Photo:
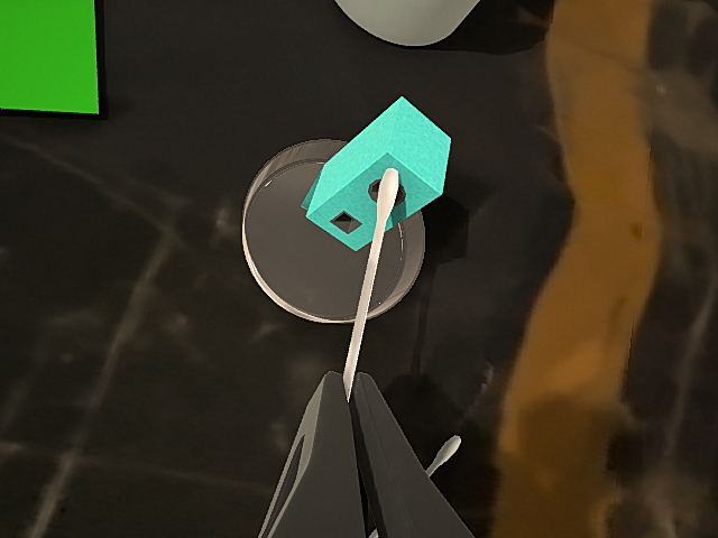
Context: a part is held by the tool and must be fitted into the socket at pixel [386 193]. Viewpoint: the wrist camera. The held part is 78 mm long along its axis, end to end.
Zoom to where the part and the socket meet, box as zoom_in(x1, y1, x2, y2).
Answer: zoom_in(270, 100, 480, 310)
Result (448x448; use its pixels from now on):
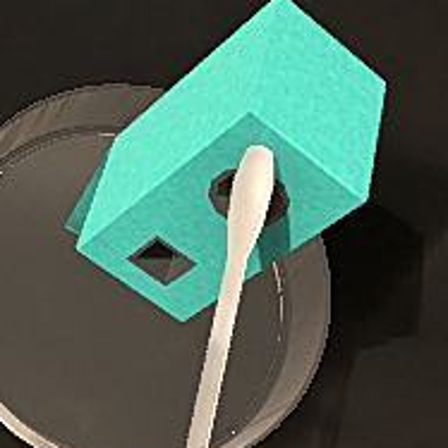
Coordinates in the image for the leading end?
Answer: (261, 145)
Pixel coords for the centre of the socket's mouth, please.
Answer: (248, 198)
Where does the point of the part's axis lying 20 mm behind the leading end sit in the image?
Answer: (230, 288)
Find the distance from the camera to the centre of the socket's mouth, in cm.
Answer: 15.9 cm
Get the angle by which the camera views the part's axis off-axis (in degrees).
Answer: 58°
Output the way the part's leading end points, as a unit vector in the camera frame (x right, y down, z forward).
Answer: [0.20, -0.91, 0.37]
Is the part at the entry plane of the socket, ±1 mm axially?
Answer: Yes
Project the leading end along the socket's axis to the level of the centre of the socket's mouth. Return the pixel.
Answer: (261, 144)
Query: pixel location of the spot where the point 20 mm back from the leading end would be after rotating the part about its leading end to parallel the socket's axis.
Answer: (232, 262)
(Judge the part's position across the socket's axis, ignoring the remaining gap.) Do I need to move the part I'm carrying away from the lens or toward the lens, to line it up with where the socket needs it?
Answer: I need to move it away from the lens.
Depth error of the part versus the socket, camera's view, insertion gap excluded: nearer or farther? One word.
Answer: nearer
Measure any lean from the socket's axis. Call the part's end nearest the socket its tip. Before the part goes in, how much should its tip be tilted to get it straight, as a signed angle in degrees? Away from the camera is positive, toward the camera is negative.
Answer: +16°
